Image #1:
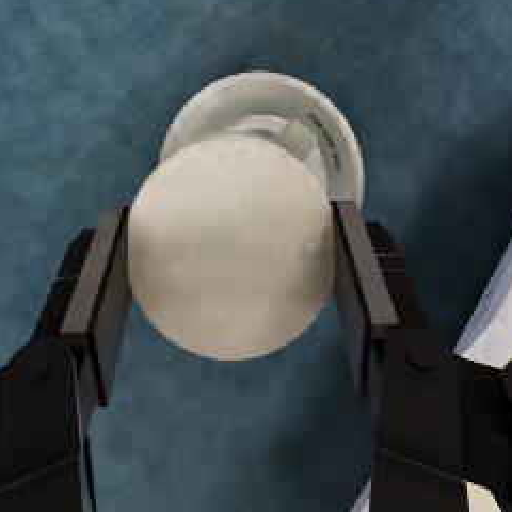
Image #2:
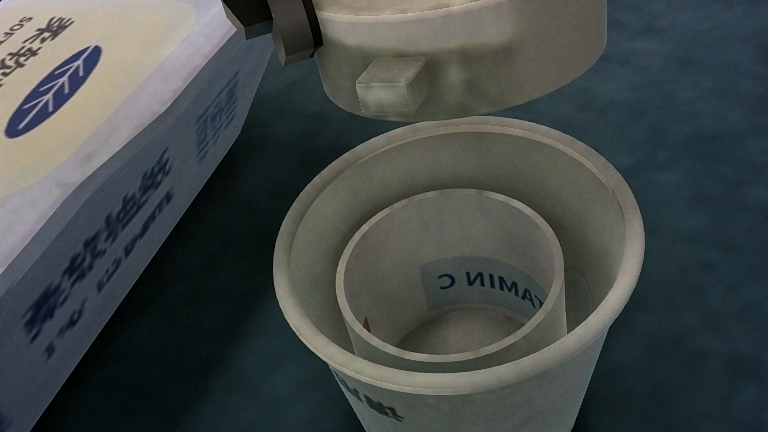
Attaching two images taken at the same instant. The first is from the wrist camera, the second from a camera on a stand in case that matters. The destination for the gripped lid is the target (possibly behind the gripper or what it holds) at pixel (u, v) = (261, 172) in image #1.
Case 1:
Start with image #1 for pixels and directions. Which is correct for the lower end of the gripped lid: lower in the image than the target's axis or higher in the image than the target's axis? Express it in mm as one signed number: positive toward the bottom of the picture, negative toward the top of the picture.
14.3

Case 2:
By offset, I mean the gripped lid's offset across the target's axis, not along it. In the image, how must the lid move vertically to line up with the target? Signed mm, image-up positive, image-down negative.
+14.3 mm

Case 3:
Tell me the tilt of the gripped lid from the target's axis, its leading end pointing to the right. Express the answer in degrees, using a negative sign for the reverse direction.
1

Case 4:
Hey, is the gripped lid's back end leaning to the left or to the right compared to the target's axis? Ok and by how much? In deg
Left, 1 degree

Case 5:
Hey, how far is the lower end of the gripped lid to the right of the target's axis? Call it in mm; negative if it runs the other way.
-10.8

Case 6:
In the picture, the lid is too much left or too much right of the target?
Too much left

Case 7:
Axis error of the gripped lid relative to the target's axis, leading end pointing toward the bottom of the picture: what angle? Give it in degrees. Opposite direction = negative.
-12
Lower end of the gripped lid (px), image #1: (231, 223)
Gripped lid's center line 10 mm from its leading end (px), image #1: (231, 235)
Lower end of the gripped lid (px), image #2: (461, 55)
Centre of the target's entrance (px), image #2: (451, 229)
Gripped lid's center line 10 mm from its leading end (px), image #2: (452, 4)
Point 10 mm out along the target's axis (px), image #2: (444, 192)
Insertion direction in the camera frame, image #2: [0.17, 0.70, 0.69]
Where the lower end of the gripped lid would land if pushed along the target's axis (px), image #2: (476, 169)
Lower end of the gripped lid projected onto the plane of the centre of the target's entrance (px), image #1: (231, 215)

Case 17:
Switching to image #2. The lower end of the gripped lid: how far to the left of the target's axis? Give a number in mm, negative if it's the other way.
-6.8

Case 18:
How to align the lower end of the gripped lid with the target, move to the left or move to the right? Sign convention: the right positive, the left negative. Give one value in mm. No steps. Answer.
-6.8
